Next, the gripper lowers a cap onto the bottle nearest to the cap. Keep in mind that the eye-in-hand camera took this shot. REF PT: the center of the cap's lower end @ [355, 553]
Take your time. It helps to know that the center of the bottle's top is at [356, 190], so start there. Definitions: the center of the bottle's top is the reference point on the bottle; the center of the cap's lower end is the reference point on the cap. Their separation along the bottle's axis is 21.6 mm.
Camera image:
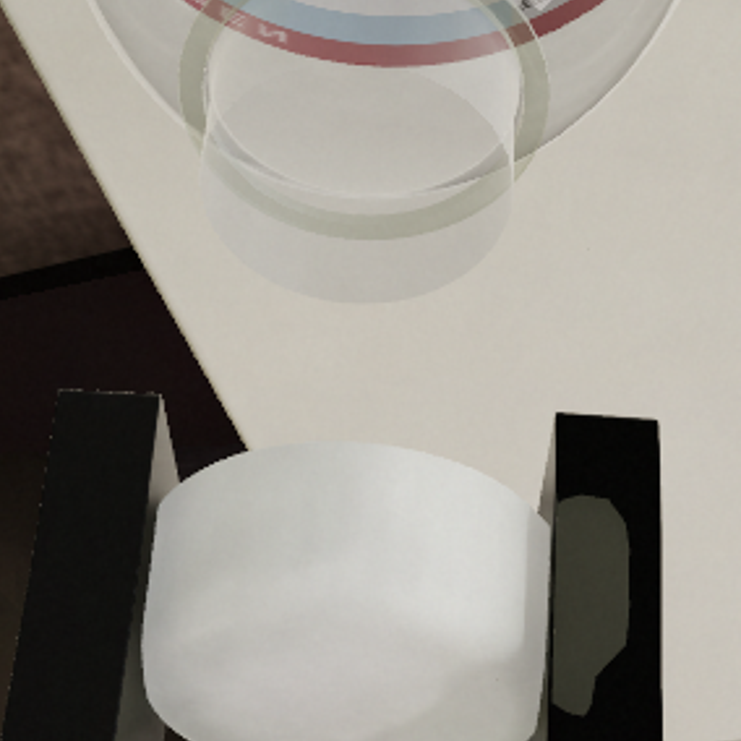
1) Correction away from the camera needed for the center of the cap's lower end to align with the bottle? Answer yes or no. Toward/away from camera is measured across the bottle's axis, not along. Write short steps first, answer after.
Leading end at [355, 553], bottle at [356, 190]
Gap along the axis ≈ 21.6 mm
Pushed straight on, it lands at [370, 331]
Its miss has a component of 139.5 px away from the camera
Scale that way ≈ 9.95 px/mm
Offset = 139.5 / 9.95 = 14.0 mm
=> No

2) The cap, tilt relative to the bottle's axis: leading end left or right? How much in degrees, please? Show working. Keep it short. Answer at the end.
Leading end at [355, 553]
10 mm back along its center line: [343, 684]
If it were straight, that would be at [346, 675]
The difference has a component of 2.2 px left
At about 15.28 px/mm, that's 2.2 / 15.28 = 0.1 mm
Its tail end leans asin(0.1 / 10) = 1° that way, so its leading end points right
=> 1 deg right

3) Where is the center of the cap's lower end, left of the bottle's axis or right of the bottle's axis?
Right

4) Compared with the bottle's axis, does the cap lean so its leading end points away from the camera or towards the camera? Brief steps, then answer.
If it were straight, the cap would be seen about 52° from end-on
It's seen about 59° from end-on
Its tail end leans 59 - 52 = 7° away from the camera, so its leading end points towards the camera
=> Towards
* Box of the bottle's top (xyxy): [197, 62, 513, 304]
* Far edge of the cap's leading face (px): [347, 649]
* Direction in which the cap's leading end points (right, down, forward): [0.07, -0.82, 0.57]
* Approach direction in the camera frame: [0.05, -0.74, 0.67]
